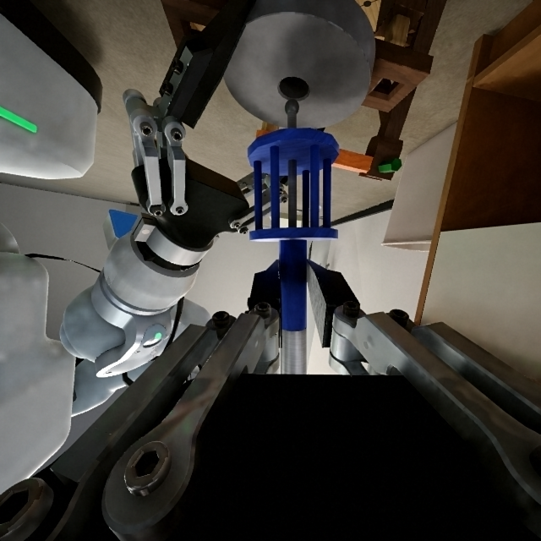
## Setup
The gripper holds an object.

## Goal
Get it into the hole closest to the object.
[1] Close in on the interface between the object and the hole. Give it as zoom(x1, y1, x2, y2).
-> zoom(250, 20, 370, 140)
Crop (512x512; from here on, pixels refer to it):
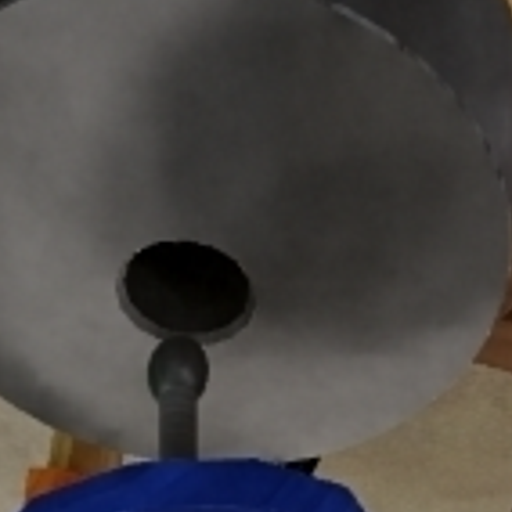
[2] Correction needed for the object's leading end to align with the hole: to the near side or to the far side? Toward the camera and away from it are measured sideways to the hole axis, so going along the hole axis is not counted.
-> far side
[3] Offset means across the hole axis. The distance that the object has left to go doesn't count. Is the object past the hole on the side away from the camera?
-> No
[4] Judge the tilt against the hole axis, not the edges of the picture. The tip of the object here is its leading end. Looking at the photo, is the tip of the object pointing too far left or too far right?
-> It's pointing too far left.
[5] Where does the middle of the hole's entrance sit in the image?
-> [185, 296]
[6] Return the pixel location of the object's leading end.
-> [177, 340]
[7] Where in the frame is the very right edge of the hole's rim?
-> [250, 308]
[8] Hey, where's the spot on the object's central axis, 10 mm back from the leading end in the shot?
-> [178, 422]
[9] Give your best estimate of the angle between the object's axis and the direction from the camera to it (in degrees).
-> 58
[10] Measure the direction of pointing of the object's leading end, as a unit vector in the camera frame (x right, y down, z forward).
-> [-0.02, -1.00, -0.10]
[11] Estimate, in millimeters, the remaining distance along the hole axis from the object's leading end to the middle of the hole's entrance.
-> 8.2 mm
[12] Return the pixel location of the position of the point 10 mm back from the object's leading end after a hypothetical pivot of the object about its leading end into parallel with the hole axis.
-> [164, 421]
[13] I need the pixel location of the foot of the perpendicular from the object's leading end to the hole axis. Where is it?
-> [175, 361]
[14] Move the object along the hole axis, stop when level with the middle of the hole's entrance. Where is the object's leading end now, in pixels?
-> [188, 272]
